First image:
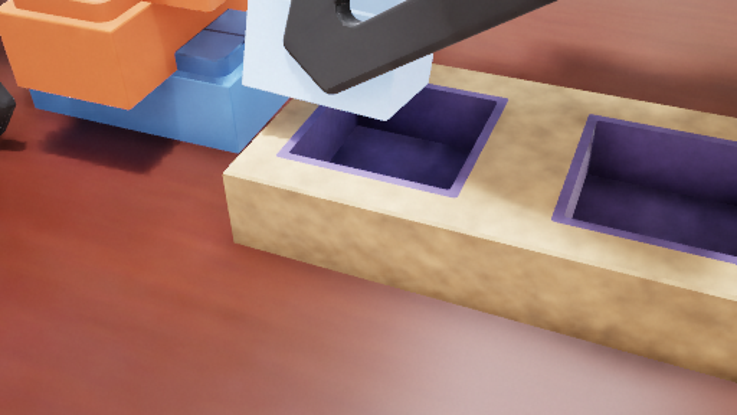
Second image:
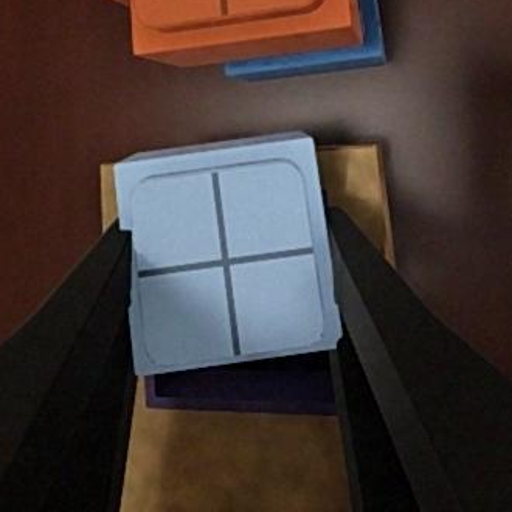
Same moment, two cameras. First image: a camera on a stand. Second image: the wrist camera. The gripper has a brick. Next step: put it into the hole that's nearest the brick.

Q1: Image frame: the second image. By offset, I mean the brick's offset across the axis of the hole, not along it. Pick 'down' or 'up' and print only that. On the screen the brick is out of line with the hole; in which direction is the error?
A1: up
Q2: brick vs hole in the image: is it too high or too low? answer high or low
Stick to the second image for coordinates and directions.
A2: high
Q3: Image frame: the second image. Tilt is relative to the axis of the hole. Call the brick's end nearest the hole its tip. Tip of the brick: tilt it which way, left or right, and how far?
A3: 16° to the right
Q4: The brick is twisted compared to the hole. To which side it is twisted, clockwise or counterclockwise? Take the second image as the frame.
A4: Counterclockwise
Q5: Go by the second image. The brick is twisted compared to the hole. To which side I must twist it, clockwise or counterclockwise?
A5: Clockwise
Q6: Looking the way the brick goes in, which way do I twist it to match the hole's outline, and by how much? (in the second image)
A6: Clockwise, 3°
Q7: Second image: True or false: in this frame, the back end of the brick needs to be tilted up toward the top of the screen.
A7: True
